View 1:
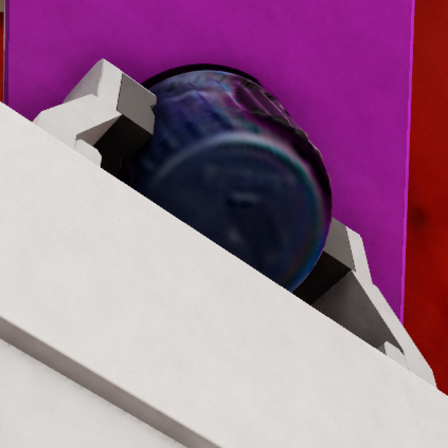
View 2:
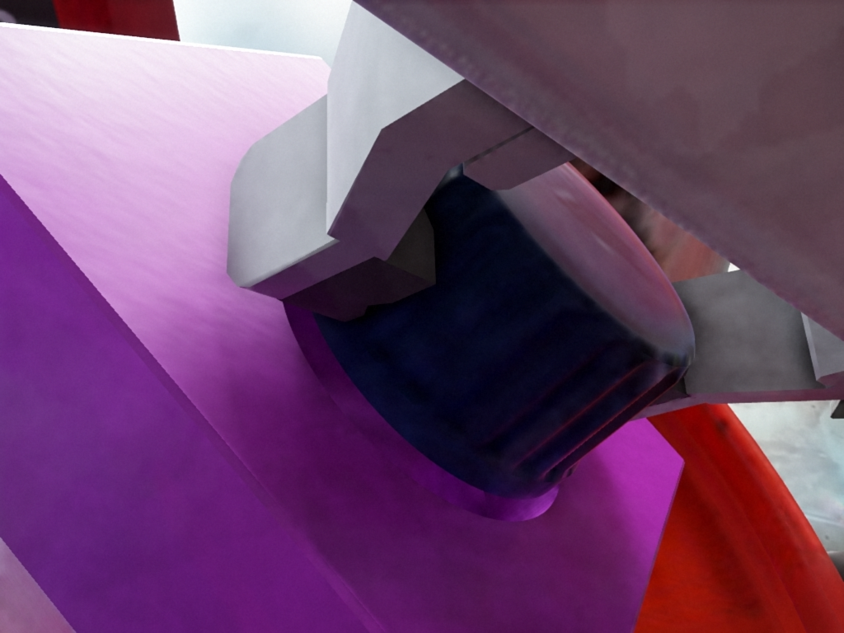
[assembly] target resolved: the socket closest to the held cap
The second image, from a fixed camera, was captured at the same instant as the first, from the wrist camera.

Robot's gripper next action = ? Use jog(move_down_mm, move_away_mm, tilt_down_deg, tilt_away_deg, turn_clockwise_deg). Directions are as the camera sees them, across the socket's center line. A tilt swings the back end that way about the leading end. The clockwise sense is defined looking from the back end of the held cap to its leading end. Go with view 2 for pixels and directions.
jog(0.4, -0.3, -1, 0, 0)
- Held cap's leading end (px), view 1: [202, 171]
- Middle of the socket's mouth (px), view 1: [198, 169]
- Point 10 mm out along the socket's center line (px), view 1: [208, 185]
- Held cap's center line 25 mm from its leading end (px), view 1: [230, 215]
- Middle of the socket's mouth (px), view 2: [430, 361]
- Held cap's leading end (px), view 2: [440, 348]
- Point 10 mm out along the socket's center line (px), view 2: [478, 315]
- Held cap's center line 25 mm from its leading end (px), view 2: [572, 228]
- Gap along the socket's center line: 2 mm
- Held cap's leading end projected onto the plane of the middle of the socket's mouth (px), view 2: [429, 358]
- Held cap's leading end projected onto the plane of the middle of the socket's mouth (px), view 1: [199, 168]

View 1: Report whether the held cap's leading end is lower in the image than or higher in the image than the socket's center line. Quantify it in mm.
0 mm
